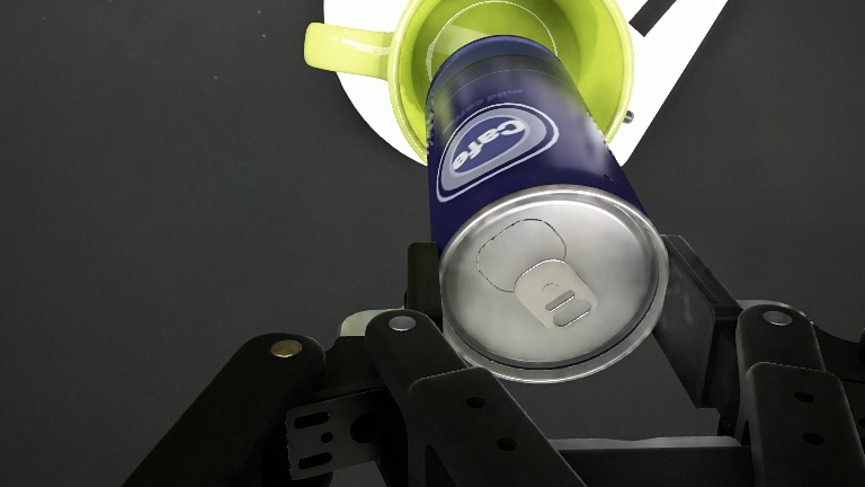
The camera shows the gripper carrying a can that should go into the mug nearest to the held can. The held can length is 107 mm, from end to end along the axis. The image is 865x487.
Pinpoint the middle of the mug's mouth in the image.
x=511, y=75
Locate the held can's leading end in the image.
x=499, y=108
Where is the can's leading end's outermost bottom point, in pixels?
x=495, y=175
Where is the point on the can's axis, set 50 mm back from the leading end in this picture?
x=518, y=175
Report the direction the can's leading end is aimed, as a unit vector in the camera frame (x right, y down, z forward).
[-0.03, -0.53, 0.85]
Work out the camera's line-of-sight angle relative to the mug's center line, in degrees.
5°
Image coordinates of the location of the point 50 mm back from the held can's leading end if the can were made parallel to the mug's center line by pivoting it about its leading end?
x=512, y=124
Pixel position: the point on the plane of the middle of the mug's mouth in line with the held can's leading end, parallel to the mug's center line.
x=497, y=105
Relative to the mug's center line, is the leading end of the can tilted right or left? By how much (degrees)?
Left, 3°
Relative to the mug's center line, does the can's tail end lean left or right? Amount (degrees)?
Right, 3°
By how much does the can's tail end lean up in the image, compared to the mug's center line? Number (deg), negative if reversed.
-17
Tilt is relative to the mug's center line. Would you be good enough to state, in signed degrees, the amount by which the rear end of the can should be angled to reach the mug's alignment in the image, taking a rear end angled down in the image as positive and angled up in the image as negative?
-17°
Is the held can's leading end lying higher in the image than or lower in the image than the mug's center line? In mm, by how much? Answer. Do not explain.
Lower, 10.2 mm
